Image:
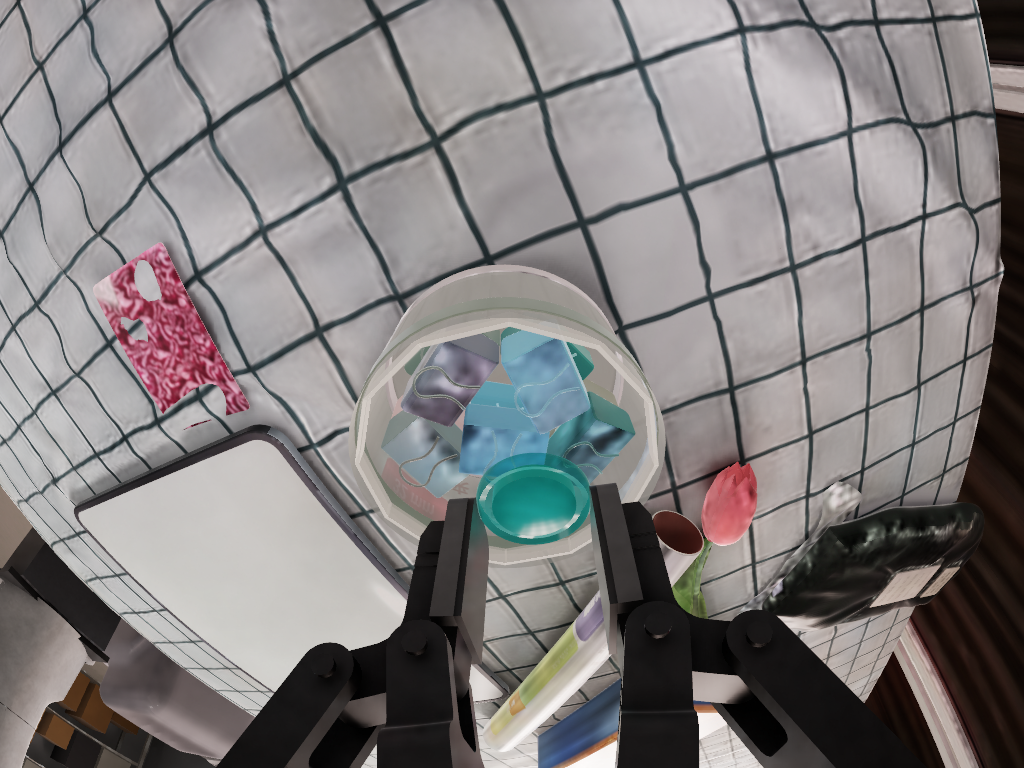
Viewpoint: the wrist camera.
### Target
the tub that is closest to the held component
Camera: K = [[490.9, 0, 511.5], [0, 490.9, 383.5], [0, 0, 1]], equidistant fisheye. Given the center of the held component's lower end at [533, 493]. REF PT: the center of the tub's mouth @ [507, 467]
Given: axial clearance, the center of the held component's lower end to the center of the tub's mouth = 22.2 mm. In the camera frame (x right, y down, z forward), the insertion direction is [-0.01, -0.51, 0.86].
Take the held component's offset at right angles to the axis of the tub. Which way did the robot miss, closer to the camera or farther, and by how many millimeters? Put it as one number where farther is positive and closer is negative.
-9 mm

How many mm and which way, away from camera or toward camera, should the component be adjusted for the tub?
9 mm away from the camera.

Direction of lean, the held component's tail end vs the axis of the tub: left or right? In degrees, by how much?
1 deg left

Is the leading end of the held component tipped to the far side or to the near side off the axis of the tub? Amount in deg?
0 deg

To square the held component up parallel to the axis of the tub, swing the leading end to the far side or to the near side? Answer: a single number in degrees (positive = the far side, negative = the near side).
0

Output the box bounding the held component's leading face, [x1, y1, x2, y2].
[477, 449, 590, 531]

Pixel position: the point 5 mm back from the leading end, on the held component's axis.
[534, 507]

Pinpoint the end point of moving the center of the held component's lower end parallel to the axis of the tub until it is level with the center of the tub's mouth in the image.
[530, 442]

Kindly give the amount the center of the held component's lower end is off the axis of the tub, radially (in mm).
12
